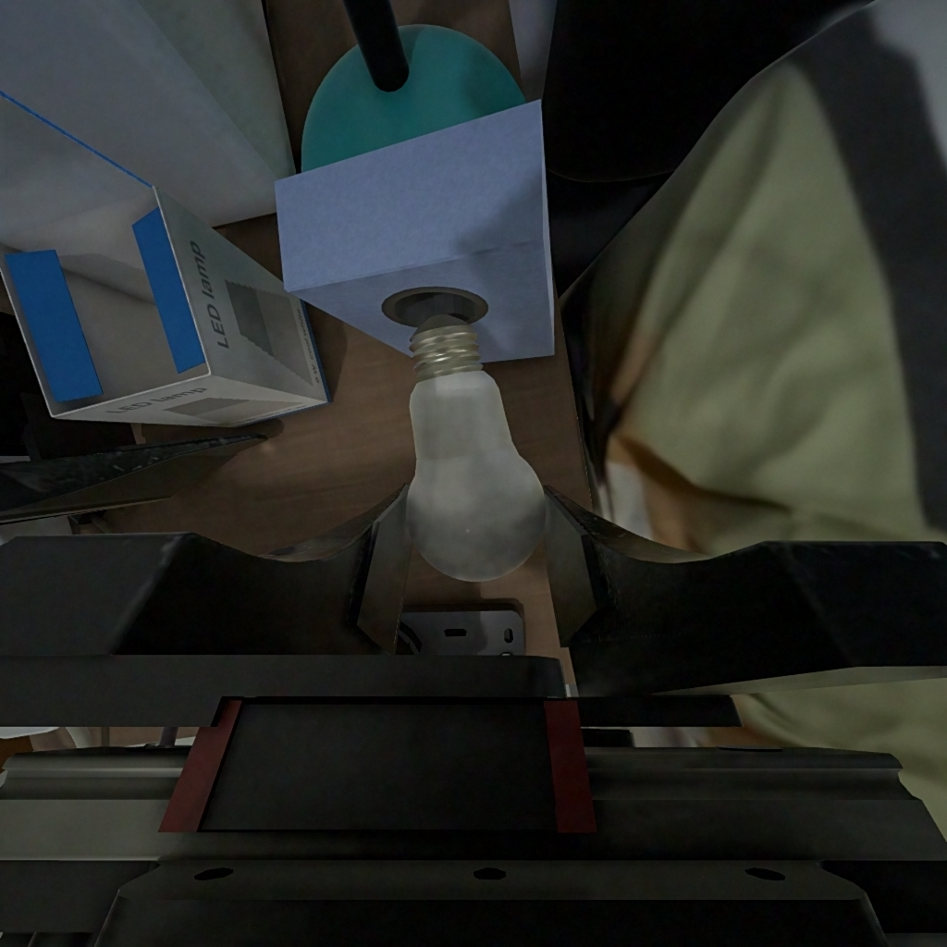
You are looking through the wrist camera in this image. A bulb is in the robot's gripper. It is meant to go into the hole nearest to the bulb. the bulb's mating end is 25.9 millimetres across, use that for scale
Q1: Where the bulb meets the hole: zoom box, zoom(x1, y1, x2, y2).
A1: zoom(240, 230, 670, 660)
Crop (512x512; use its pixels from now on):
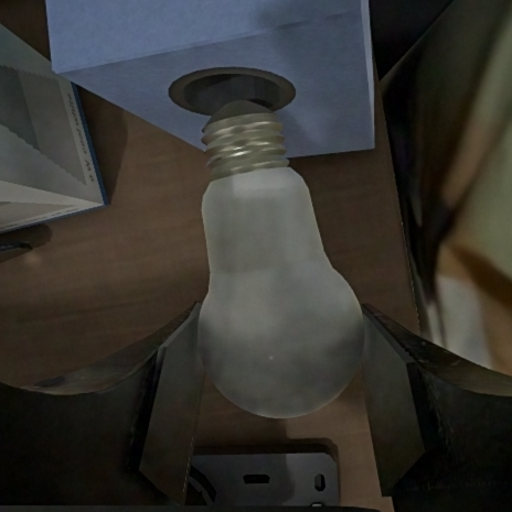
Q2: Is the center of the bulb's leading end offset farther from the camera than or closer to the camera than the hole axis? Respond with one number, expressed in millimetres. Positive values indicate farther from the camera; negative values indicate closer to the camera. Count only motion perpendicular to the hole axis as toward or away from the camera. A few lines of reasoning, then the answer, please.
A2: Leading end at [236, 104], hole at [233, 96]
Gap along the axis ≈ 1.8 mm
Pushed straight in, it lands at [236, 98]
Its miss has a component of 2.1 px farther from the camera
Scale that way ≈ 1.29 px/mm
Offset = 2.1 / 1.29 = 1.6 mm
=> 1.6
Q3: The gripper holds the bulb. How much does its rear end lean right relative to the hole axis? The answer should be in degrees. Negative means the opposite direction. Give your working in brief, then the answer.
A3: Leading end at [236, 104]
50 mm back along its center line: [267, 262]
If it were straight, that would be at [244, 266]
The difference has a component of 23.4 px right
At about 3.05 px/mm, that's 23.4 / 3.05 = 7.7 mm
Its rear end leans asin(7.7 / 50) = 9° that way, so its leading end points left
=> 9
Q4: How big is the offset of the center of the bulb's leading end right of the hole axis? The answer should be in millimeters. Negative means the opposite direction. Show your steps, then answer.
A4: Leading end at [236, 104], hole at [233, 96]
Gap along the axis ≈ 1.8 mm
Pushed straight in, it lands at [236, 98]
Its miss has a component of 3.0 px right
Scale that way ≈ 3.29 px/mm
Offset = 3.0 / 3.29 = 0.9 mm
=> 0.9
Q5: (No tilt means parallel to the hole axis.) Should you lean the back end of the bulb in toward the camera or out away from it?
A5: toward
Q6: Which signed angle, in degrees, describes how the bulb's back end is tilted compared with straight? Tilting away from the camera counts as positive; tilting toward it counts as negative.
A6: +6°
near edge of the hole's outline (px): [231, 73]
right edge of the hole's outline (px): [283, 95]
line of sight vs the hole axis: 69°
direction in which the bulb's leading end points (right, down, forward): [-0.18, -0.96, -0.21]
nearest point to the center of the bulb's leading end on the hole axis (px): [233, 102]
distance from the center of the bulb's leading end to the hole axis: 1.8 mm
